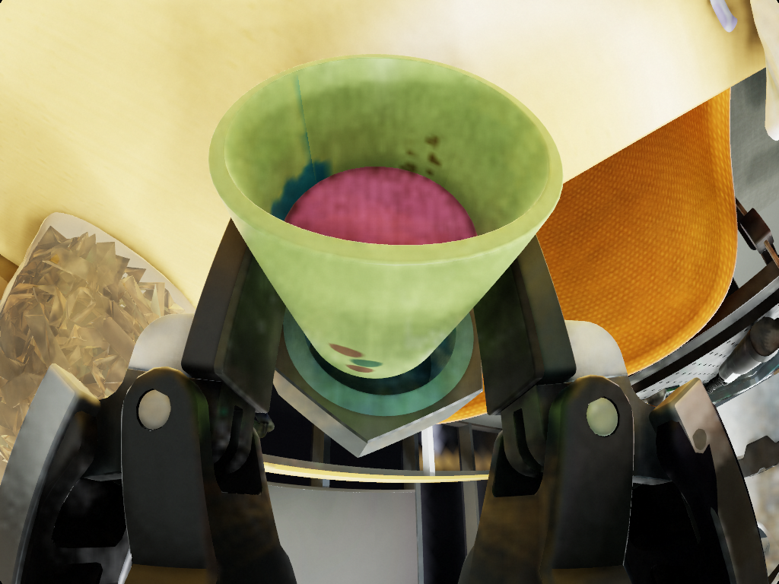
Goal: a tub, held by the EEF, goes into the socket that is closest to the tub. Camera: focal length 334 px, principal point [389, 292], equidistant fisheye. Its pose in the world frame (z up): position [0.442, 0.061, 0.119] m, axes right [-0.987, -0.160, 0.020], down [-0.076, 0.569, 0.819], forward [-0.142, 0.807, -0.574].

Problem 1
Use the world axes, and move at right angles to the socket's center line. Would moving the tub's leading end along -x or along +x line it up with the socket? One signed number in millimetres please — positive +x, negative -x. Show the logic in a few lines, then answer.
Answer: Move right ≈ 2.4 mm, along [-0.98, 0.00, 0.22]
Move farther from the camera ≈ -0.5 mm, along [-0.22, 0.00, -0.98]
x: 2.4 × -0.98 + -0.5 × -0.22 = -2.2 mm
=> -2.2
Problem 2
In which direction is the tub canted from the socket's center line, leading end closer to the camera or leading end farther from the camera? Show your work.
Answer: Leading end at [374, 310]
50 mm back along its center line: [387, 148]
If it were straight, that would be at [417, 131]
The difference has a component of 20.4 px closer to the camera
At about 3.24 px/mm, that's 20.4 / 3.24 = 6.3 mm
Its tail end leans asin(6.3 / 50) = 7° that way, so its leading end points farther from the camera
=> farther
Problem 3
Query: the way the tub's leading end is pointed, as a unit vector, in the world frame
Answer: [-0.09, 0.99, -0.11]
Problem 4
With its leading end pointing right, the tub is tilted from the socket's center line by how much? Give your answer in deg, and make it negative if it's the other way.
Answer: 4
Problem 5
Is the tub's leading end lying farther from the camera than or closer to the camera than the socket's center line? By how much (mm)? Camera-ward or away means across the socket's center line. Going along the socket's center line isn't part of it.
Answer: farther, 0.5 mm
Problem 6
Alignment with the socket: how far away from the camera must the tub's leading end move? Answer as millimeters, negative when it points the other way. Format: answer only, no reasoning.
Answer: -0.5
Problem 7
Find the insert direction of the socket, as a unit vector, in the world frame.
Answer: [0.00, 1.00, 0.00]
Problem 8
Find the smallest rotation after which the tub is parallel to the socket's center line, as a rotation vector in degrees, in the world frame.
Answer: [6, 0, -5]
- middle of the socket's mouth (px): [381, 320]
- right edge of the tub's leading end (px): [443, 326]
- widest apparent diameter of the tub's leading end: 139 px
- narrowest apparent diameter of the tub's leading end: 126 px
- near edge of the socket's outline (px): [363, 392]
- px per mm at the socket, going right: 3.8
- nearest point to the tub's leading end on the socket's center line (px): [383, 314]
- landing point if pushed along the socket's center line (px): [373, 316]
